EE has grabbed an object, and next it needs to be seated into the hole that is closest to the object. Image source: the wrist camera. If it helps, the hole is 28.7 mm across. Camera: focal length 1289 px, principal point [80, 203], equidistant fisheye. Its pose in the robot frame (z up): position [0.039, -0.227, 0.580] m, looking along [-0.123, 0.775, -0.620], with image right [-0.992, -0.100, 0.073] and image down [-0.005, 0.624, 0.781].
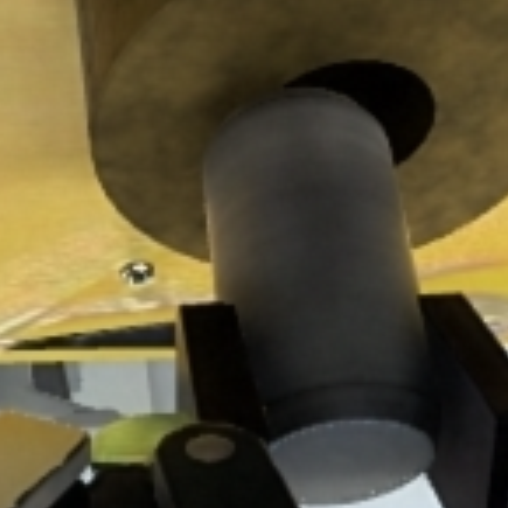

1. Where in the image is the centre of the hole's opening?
[344, 127]
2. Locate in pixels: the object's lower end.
[292, 142]
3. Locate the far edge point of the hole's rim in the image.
[356, 183]
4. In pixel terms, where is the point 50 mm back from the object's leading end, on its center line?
[337, 438]
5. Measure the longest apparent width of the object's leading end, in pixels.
166 px
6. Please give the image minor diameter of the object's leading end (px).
110 px
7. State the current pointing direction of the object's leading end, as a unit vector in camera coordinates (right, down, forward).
[-0.02, -0.77, 0.64]
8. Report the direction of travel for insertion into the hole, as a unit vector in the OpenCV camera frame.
[-0.07, -0.78, 0.62]
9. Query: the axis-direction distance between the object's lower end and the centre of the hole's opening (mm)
2.2 mm
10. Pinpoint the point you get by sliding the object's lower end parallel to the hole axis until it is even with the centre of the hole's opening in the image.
[290, 131]
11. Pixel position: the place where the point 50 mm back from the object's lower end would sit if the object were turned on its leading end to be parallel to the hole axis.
[358, 440]
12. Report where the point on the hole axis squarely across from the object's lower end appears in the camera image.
[347, 138]
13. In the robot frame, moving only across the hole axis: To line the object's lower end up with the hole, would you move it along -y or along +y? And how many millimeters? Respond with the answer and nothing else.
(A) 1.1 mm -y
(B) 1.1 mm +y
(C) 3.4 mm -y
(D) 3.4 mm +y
A
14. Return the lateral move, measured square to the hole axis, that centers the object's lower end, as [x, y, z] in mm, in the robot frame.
[-8.3, -1.1, 0.0]
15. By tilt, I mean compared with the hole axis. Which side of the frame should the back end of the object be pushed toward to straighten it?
Right
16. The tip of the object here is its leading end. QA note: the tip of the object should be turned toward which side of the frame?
Left
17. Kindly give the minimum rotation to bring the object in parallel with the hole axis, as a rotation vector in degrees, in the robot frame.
[-1, -3, 0]
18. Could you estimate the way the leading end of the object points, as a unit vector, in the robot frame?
[-0.06, 0.01, -1.00]
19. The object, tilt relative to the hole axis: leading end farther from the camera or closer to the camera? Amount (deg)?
Farther, 2 degrees
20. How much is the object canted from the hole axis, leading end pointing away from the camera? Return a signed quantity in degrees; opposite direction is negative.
2
